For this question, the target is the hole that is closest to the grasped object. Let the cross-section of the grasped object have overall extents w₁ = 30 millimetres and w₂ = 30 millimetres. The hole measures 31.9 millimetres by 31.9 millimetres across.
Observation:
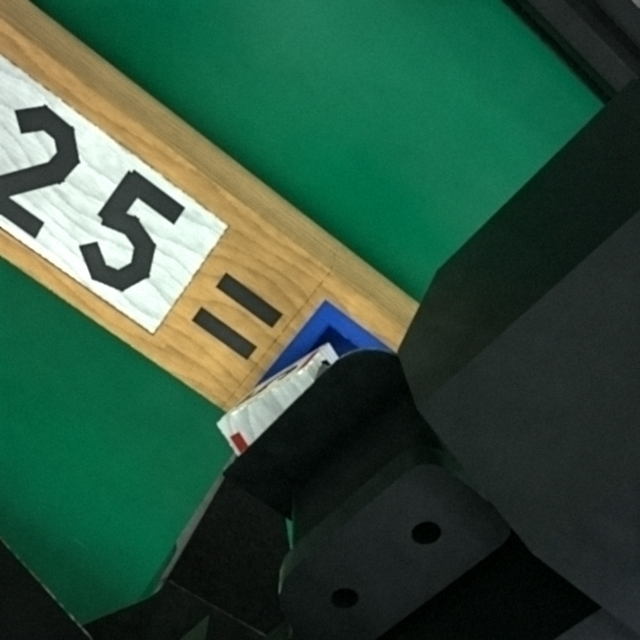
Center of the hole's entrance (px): [338, 390]
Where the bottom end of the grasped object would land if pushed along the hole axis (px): [317, 397]

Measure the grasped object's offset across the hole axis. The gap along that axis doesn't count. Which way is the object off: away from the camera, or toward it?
away
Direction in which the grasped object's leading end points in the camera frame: [0.21, -0.18, 0.96]
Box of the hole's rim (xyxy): [269, 324, 409, 451]
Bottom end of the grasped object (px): [315, 405]

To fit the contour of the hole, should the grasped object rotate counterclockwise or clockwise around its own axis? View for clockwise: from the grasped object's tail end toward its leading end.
Counterclockwise

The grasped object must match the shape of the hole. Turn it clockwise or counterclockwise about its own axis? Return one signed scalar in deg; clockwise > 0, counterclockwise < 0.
-18
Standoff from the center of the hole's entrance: 5.7 mm

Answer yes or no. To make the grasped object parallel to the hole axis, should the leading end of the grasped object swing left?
Yes

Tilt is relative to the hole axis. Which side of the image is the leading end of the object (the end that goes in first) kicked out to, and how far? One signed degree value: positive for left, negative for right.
-9°

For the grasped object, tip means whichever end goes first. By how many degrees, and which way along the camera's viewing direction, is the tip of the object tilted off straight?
7° away from the camera
